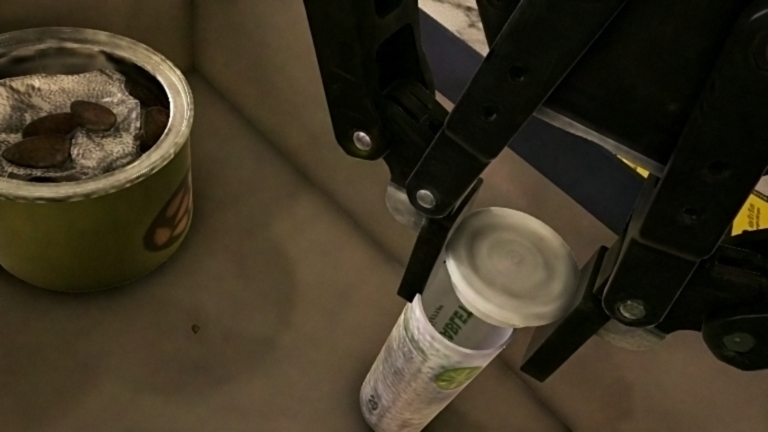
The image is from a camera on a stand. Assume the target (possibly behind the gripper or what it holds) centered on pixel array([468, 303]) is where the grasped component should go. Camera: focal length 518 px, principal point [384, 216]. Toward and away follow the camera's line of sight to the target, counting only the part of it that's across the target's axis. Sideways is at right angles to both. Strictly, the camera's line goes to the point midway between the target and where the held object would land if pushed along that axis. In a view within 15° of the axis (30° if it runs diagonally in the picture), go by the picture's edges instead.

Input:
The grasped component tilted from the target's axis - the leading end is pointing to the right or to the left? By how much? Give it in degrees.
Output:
right, 4°
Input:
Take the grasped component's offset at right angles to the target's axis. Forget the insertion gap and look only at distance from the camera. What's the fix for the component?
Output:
Move it toward the camera.
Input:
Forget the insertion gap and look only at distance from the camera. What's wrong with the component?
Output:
Too far from the camera.
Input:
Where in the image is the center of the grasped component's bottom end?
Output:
[500, 281]
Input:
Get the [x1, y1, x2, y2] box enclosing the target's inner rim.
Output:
[420, 261, 515, 350]
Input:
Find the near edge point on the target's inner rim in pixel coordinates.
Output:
[442, 336]
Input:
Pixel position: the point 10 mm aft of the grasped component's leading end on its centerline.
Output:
[514, 260]
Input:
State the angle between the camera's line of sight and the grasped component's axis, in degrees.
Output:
41°
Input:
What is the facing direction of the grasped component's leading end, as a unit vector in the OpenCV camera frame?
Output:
[-0.18, 0.64, 0.74]
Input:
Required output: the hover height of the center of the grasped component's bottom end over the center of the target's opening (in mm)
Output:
10 mm
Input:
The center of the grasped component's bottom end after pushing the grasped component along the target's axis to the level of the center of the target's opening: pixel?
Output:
[485, 300]
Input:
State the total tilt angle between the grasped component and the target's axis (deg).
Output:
4°
